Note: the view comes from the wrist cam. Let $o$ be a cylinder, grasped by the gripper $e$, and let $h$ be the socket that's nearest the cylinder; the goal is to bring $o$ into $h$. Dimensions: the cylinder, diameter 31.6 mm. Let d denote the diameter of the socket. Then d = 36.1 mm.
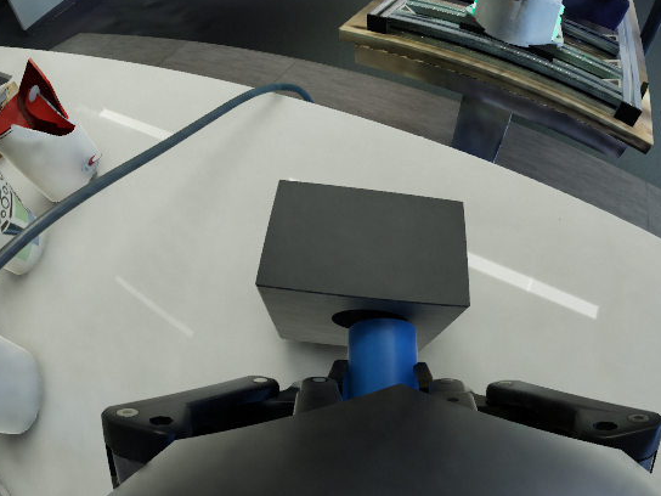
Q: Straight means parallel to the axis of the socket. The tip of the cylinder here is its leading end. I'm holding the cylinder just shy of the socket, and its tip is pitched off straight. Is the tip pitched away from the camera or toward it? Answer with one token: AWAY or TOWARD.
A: AWAY
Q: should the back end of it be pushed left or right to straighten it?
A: left
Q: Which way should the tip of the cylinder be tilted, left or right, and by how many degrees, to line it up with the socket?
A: Right, 3 degrees
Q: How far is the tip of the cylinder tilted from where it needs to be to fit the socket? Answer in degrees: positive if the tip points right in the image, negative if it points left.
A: -3°
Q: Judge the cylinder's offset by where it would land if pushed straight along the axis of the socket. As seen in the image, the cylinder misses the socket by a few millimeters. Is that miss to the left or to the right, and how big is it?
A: To the right, 6.2 mm
